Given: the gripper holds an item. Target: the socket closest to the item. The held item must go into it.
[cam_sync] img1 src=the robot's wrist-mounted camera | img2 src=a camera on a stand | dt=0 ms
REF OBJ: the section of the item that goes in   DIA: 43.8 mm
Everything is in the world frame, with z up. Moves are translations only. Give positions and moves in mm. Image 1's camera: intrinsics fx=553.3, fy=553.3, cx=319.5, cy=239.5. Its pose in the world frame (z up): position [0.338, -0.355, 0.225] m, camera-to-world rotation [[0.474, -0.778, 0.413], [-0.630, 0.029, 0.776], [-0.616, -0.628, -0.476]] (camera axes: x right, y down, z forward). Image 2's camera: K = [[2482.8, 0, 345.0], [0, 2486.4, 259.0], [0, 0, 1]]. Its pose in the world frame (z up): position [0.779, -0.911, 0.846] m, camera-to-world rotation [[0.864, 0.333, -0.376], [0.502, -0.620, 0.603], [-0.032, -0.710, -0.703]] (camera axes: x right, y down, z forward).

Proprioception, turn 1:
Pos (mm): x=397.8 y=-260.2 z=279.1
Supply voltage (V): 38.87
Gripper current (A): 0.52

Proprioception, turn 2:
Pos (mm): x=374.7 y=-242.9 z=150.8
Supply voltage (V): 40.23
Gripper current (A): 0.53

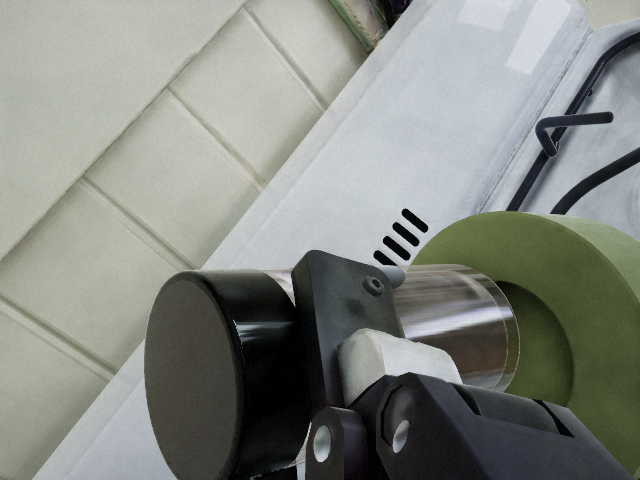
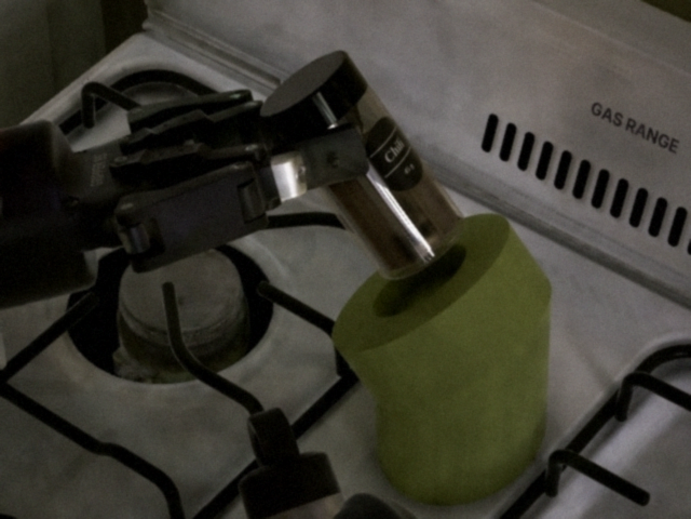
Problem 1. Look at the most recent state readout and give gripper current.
0.53 A
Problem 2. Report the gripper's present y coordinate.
-242.9 mm
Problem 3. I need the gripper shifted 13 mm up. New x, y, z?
x=374.7 y=-242.9 z=163.8
